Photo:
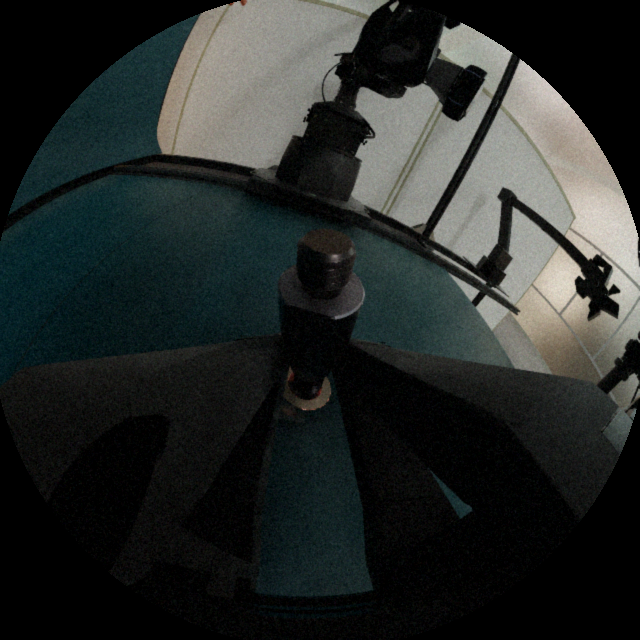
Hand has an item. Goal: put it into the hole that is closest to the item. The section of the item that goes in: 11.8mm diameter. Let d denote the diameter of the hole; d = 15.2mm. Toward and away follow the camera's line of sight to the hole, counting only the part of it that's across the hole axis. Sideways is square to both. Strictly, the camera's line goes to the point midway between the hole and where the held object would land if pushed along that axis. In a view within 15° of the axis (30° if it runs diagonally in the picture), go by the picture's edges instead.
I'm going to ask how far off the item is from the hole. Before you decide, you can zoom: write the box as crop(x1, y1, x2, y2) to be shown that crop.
crop(250, 310, 390, 450)
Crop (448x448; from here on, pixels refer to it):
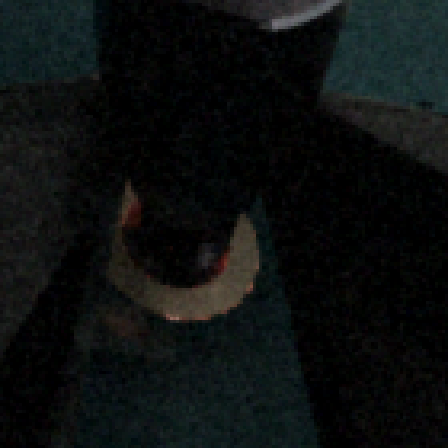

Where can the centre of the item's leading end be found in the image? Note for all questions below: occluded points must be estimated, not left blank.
[187, 235]

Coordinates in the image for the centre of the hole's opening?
[176, 238]

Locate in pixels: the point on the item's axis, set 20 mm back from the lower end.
[197, 163]

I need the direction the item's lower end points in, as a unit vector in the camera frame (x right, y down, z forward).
[-0.10, 0.63, 0.77]

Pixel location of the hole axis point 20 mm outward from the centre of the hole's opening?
[229, 155]

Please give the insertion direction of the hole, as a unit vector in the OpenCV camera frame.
[-0.36, 0.70, 0.62]

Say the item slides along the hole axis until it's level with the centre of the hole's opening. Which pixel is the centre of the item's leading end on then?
[176, 251]

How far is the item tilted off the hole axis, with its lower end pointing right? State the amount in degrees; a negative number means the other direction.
9.8

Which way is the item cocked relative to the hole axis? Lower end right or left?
Right

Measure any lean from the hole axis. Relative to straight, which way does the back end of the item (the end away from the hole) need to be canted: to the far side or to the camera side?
Far side

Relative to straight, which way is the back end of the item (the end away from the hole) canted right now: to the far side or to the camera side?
Camera side

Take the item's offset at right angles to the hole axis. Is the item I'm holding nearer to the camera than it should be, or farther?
It's nearer than it should be.

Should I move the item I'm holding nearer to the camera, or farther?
I should move it farther.
